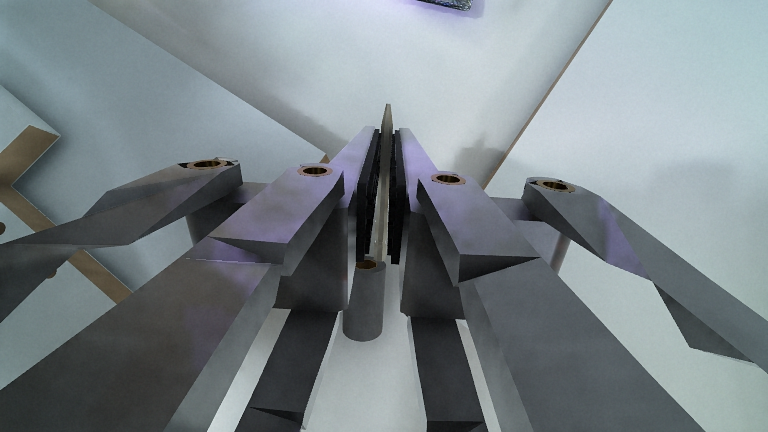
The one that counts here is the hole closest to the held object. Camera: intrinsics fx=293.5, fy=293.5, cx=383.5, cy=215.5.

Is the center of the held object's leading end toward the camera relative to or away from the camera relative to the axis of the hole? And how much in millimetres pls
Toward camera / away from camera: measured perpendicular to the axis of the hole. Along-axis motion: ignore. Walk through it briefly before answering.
Leading end at [379, 258], hole at [365, 264]
Gap along the axis ≈ 4.5 mm
Pushed straight in, it lands at [379, 267]
Its miss has a component of 2.3 px toward the camera
Scale that way ≈ 0.82 px/mm
Offset = 2.3 / 0.82 = 2.8 mm
So: toward, 2.8 mm
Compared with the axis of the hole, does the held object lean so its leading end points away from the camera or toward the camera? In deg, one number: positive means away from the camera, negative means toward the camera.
+4
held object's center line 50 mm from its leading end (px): [385, 158]
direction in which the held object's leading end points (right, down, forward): [-0.06, 0.95, 0.32]
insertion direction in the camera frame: [-0.05, 0.97, 0.26]
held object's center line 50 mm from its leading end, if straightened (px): [384, 157]
